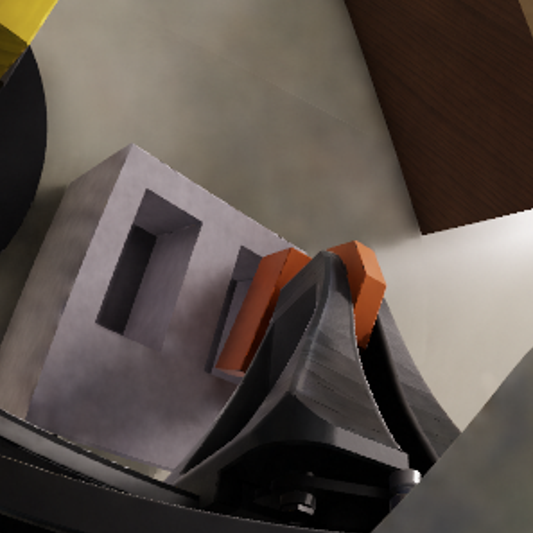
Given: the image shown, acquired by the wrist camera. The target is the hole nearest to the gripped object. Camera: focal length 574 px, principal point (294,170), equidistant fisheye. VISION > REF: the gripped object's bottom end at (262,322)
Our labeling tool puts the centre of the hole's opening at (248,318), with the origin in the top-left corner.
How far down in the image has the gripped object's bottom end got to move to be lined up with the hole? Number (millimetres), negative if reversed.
-1.8
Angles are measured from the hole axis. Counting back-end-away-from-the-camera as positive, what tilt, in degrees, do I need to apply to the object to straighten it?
15 degrees
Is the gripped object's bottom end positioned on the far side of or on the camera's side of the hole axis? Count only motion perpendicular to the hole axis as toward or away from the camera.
Far side
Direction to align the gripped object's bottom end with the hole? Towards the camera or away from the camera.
Towards
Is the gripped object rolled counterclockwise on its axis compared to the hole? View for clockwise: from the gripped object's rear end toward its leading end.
No
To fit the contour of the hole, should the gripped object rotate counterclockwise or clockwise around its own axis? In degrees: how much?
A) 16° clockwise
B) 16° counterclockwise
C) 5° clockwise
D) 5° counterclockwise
D
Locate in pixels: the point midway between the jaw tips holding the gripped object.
(328,285)
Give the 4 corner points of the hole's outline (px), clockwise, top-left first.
(240,244), (288,272), (257,392), (203,371)
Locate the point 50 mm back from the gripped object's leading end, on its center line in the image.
(345,313)
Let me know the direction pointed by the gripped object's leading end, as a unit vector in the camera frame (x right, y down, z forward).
[-0.46, 0.28, 0.85]
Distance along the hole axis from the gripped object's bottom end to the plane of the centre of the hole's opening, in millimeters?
4.8 mm
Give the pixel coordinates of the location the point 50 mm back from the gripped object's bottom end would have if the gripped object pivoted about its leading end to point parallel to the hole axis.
(384,310)
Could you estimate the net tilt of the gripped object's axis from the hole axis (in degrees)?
15°
